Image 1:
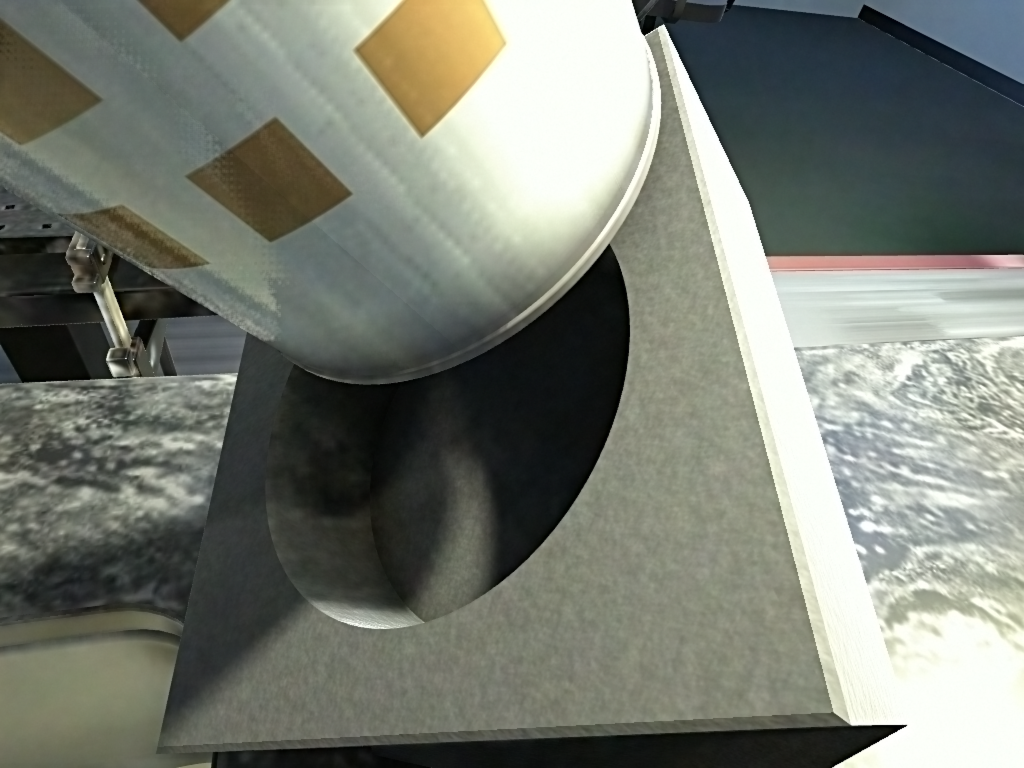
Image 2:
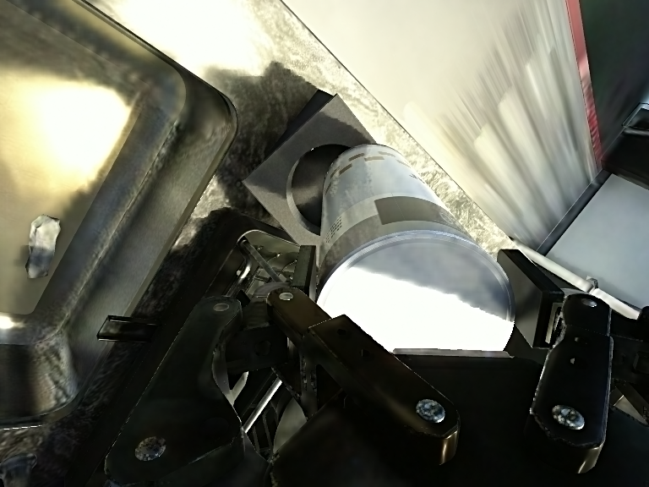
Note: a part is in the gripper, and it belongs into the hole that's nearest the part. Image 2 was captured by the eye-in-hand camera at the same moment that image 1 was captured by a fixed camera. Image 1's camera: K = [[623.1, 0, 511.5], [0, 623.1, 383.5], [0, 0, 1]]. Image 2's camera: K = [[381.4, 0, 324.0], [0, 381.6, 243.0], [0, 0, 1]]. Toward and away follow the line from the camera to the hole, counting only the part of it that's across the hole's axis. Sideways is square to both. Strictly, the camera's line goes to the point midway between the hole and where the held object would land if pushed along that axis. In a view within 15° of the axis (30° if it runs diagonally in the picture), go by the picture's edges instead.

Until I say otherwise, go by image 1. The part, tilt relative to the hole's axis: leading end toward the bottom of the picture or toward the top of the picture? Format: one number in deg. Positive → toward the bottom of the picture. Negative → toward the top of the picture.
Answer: 4.7
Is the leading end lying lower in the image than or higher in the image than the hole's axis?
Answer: higher
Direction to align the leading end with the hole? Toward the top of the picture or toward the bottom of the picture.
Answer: down
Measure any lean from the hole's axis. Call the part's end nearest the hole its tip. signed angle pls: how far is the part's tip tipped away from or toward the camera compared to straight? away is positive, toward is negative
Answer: +7.7°
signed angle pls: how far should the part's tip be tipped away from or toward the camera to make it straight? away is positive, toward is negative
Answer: -7.7°
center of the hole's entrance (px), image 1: (416, 382)
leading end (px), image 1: (430, 172)
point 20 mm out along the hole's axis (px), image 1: (327, 329)
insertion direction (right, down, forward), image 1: [0.56, 0.39, 0.73]
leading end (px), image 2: (369, 190)
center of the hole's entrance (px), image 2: (332, 192)
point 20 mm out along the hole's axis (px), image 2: (331, 196)
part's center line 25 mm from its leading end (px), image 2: (372, 200)
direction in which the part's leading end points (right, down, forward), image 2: [0.01, -0.41, 0.91]
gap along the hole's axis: 16.9 mm
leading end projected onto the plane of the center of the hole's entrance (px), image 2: (368, 188)
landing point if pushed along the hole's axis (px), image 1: (491, 232)
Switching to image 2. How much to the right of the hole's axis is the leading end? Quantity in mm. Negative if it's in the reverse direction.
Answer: 30.3
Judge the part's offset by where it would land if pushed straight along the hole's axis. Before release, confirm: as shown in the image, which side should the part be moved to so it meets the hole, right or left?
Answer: Left
